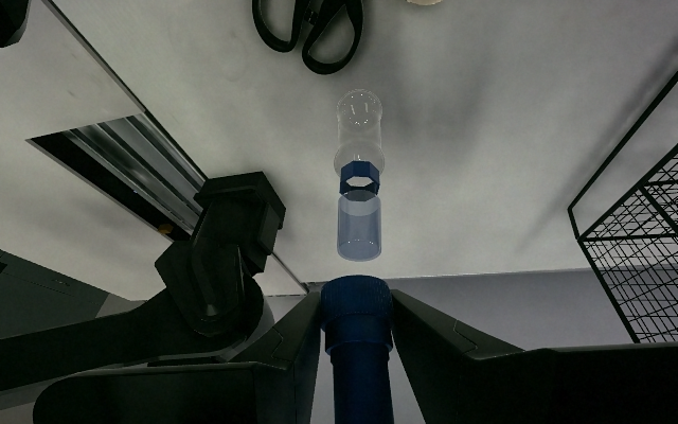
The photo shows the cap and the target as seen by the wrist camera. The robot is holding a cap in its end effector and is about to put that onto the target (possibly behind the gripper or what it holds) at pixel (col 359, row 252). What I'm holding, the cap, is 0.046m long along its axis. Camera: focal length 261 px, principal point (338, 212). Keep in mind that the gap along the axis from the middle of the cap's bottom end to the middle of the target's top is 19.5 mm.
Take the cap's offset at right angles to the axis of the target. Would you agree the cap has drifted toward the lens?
Yes

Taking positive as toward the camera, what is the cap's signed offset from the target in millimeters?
+3.1 mm

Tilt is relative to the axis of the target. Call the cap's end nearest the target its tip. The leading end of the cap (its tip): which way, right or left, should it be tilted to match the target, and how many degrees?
Right, 5°

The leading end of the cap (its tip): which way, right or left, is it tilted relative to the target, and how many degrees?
Left, 5°

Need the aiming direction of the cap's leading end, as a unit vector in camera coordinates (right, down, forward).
[-0.03, -0.74, 0.67]

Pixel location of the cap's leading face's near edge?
(354, 274)

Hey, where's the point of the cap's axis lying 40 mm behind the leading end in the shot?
(363, 416)

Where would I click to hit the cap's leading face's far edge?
(355, 305)

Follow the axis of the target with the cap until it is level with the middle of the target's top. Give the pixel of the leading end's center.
(355, 248)

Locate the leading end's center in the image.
(354, 291)

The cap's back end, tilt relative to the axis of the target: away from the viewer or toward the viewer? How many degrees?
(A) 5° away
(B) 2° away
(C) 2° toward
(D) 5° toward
D
